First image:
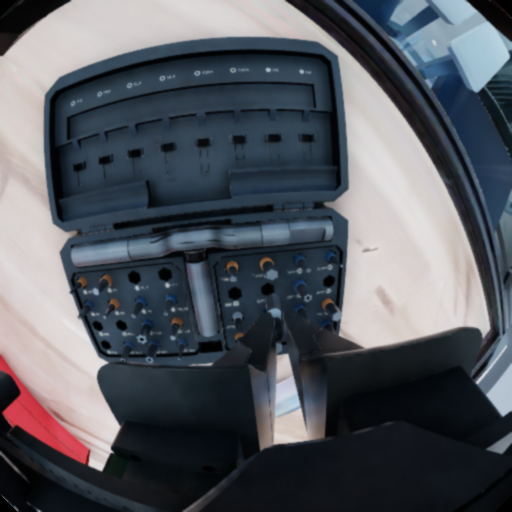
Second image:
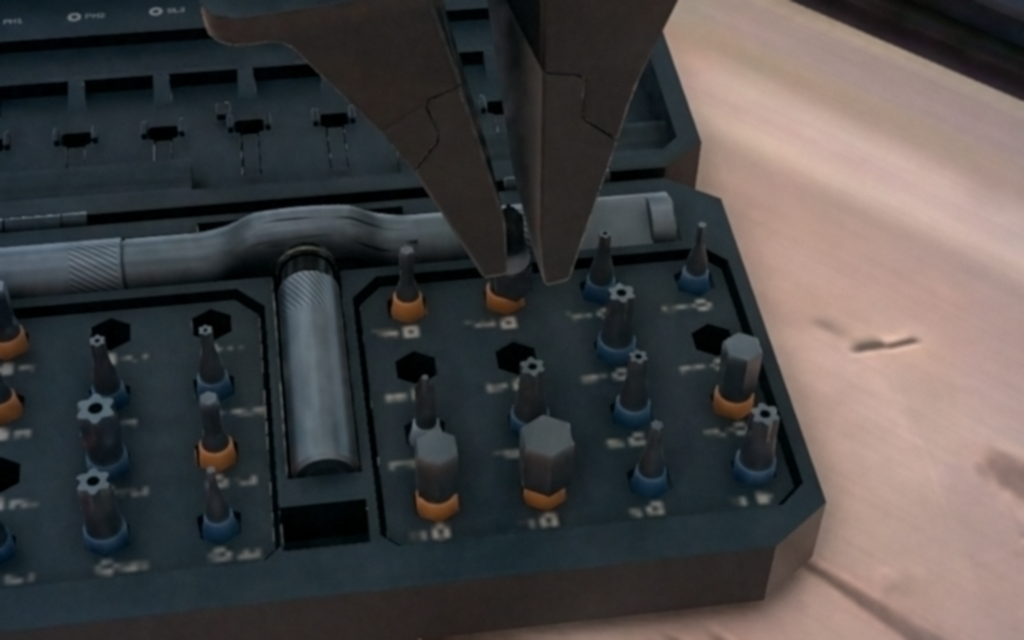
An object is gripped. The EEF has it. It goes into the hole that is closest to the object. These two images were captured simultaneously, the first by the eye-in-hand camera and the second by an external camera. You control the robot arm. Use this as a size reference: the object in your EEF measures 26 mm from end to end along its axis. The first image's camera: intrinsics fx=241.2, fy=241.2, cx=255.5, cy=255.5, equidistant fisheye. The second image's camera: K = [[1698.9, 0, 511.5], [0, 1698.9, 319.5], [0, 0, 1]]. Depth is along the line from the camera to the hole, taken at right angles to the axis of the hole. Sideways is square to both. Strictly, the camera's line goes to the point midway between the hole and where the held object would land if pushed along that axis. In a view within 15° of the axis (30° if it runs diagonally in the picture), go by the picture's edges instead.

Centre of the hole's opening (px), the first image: (267,289)
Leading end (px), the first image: (272,297)
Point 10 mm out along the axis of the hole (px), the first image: (271,298)
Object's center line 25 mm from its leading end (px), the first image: (278,340)
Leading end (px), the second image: (512,285)
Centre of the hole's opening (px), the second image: (516,358)
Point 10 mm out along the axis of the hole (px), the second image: (518,319)
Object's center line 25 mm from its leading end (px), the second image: (508,210)
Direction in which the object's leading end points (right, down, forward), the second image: [0.03, 0.46, 0.89]
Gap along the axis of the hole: 15.2 mm
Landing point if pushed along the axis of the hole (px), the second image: (510,345)
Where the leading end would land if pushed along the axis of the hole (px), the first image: (266,284)
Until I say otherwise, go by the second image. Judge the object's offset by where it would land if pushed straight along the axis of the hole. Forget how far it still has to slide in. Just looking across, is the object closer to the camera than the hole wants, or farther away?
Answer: farther away
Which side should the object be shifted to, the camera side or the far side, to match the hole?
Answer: The camera side, 3.0 mm.
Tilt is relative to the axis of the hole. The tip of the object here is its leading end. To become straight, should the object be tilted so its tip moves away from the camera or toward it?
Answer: It should be tilted so its tip moves toward the camera.
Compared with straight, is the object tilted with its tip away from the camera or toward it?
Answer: It's tilted with its tip away from the camera.
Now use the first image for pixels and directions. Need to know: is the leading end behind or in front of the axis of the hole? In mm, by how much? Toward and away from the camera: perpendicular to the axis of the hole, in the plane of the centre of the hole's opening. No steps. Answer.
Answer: In front, 3.2 mm
